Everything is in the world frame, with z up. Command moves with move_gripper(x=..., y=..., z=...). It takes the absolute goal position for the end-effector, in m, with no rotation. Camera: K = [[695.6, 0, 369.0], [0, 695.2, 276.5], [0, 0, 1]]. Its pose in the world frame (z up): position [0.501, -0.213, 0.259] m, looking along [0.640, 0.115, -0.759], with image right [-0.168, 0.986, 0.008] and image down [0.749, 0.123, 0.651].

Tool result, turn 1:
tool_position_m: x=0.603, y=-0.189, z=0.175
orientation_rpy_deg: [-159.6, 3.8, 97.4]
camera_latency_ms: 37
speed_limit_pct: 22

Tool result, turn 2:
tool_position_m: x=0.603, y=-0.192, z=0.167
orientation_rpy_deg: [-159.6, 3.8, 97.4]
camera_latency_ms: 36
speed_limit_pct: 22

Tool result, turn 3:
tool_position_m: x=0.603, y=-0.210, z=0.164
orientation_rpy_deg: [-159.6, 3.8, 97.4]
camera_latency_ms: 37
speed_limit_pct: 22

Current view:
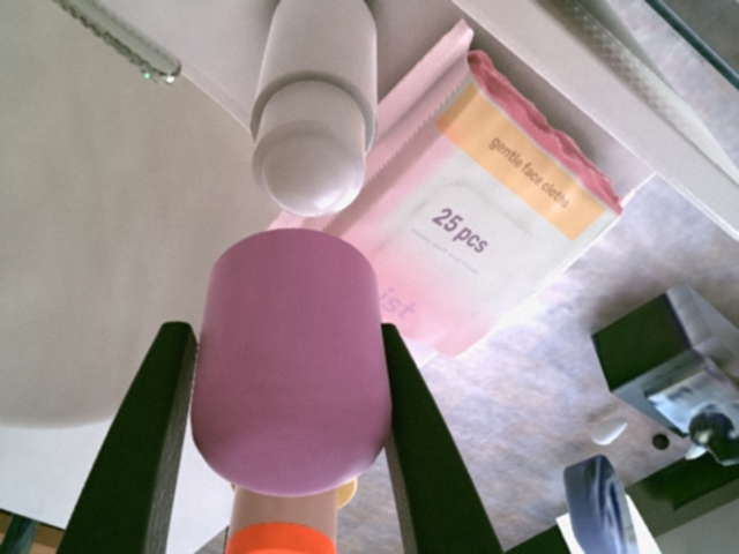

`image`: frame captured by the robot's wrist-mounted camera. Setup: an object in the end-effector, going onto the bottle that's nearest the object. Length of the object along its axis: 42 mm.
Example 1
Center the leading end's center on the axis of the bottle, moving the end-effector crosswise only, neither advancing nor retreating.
move_gripper(x=0.603, y=-0.210, z=0.164)

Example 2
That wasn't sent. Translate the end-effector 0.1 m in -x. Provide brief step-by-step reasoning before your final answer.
Now at x=0.603, y=-0.210, z=0.164
Move by x=-0.100, y=0.000, z=0.000
x: 0.603 - 0.100 = 0.503
y: -0.210 + 0.000 = -0.210
z: 0.164 + 0.000 = 0.164
Answer: move_gripper(x=0.503, y=-0.210, z=0.164)
